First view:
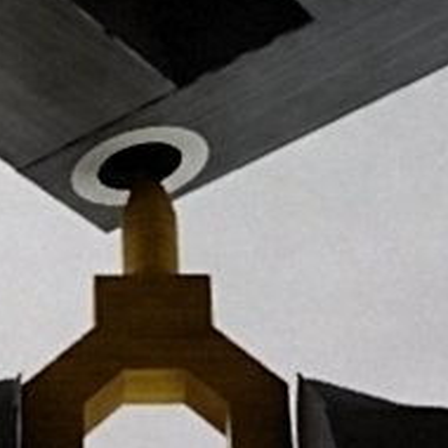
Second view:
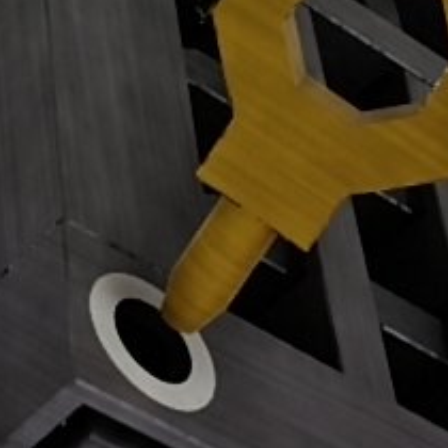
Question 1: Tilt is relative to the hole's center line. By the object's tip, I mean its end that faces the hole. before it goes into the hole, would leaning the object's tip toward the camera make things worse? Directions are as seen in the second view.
yes
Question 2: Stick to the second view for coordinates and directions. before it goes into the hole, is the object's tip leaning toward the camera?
yes
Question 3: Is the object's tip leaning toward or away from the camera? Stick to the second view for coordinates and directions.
It's leaning toward the camera.
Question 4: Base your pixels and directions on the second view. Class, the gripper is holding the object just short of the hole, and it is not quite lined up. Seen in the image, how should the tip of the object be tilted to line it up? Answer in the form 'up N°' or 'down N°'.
up 14°
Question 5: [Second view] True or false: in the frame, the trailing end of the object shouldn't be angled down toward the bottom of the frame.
False
